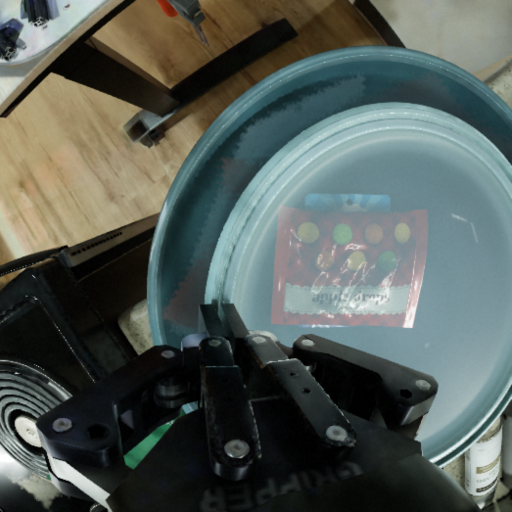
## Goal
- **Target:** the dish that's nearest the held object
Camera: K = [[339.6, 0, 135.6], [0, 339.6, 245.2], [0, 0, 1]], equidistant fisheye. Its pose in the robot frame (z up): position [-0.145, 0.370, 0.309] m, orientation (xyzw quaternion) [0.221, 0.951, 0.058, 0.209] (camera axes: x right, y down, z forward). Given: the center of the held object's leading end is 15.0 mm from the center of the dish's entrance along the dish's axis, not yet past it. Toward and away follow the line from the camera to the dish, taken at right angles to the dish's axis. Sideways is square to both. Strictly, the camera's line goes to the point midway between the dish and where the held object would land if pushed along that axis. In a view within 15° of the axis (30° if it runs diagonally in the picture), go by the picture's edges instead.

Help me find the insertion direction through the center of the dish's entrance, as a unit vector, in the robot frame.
[0.00, 0.00, -1.00]

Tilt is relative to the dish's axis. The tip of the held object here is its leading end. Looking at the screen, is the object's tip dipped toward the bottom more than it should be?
Yes

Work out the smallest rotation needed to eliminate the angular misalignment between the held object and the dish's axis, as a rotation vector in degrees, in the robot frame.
[-10, 5, 0]

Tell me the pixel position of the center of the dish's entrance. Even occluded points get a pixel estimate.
(391,312)

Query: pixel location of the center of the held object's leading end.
(399,322)

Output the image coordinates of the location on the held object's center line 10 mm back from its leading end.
(406,327)

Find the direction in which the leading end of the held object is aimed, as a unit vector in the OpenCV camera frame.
[0.37, -0.01, 0.93]

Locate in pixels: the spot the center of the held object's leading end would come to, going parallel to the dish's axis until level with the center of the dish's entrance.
(391,312)

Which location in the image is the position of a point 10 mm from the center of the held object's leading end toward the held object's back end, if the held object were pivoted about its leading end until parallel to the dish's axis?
(405,330)
